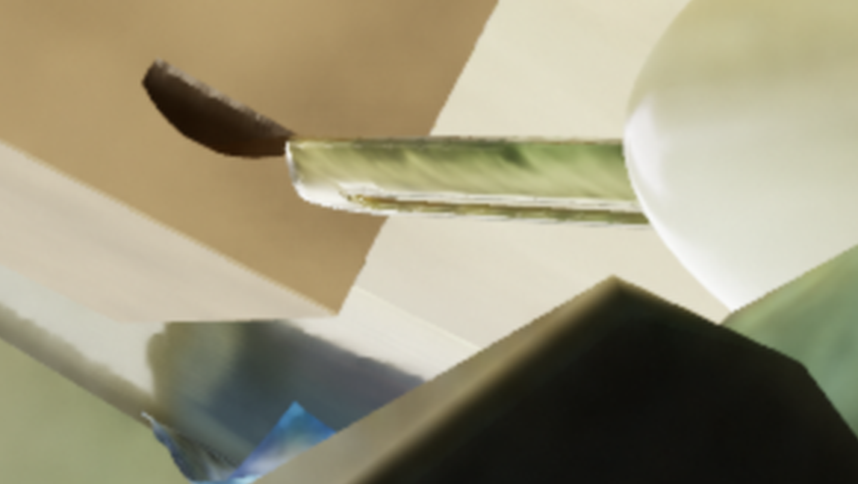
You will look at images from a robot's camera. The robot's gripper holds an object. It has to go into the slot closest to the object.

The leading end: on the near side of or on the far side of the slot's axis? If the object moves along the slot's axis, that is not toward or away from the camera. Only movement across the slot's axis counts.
far side
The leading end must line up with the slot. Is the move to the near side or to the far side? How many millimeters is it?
near side, 2 mm
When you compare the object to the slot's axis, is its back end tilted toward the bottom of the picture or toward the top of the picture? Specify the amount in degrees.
down, 1 deg
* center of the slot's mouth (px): [214, 120]
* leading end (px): [308, 194]
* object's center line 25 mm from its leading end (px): [464, 184]
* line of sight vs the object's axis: 21 deg
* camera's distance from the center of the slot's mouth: 24.8 cm
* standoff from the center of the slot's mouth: 8 mm
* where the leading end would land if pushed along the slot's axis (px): [261, 199]
